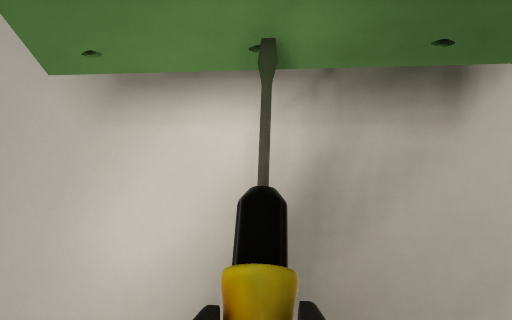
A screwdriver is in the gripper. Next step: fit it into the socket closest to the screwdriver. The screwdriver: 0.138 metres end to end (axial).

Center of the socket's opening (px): (259, 48)
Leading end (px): (268, 38)
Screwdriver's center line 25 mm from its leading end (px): (265, 116)
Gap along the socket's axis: 1.9 mm
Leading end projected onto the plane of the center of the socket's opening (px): (268, 32)

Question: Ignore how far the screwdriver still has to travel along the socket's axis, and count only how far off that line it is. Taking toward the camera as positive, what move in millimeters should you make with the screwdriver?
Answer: -7.3 mm

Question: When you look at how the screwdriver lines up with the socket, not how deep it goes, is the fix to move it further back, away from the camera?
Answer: Yes

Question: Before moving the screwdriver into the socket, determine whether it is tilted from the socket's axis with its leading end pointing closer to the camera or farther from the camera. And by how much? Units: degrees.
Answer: 1.2° closer

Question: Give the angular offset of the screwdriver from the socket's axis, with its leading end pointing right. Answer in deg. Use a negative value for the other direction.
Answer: -1.1
